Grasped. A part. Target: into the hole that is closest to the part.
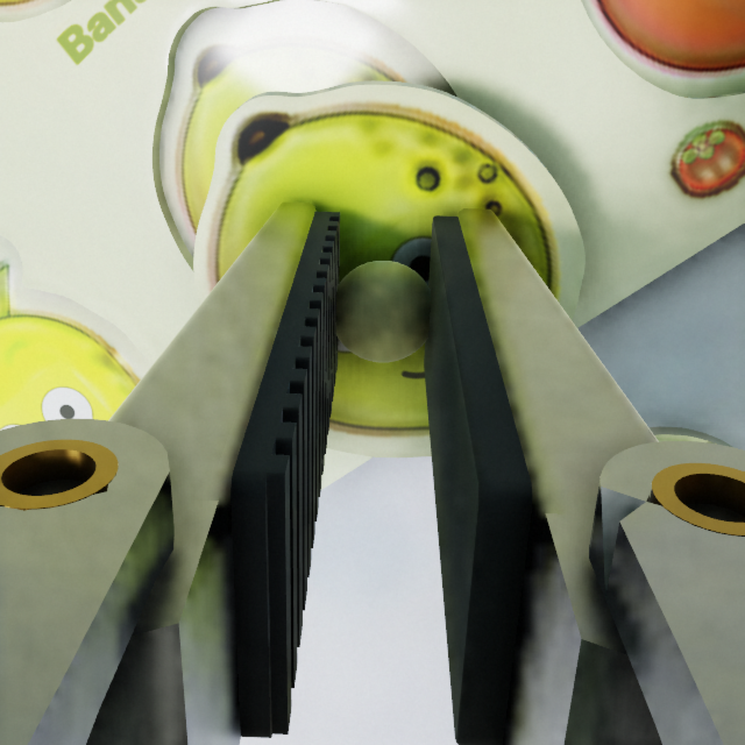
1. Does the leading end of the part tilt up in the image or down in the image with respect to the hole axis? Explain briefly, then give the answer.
Leading end at (385, 280)
10 mm back along its center line: (384, 308)
If it were straight, that would be at (376, 301)
The difference has a component of 7.4 px down in the image
At about 7.93 px/mm, that's 7.4 / 7.93 = 0.9 mm
Its rear end leans asin(0.9 / 10) = 5° that way, so its leading end points up in the image
Answer: up
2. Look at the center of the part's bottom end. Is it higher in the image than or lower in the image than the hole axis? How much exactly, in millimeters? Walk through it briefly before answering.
Leading end at (385, 280), hole at (310, 178)
Gap along the axis ≈ 23.9 mm
Pushed straight in, it lands at (402, 242)
Its miss has a component of 62.5 px down in the image
Scale that way ≈ 6.41 px/mm
Offset = 62.5 / 6.41 = 9.8 mm
Answer: 9.8 mm lower
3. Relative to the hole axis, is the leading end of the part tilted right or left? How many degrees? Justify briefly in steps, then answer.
Leading end at (385, 280)
10 mm back along its center line: (384, 308)
If it were straight, that would be at (376, 301)
The difference has a component of 8.2 px right
At about 8.17 px/mm, that's 8.2 / 8.17 = 1.0 mm
Its rear end leans asin(1.0 / 10) = 6° that way, so its leading end points left
Answer: 6 deg left
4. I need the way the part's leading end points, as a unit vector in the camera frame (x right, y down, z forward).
[0.02, -0.44, 0.90]
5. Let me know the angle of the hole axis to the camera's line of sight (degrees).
14
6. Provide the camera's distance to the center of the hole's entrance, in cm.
14.0 cm
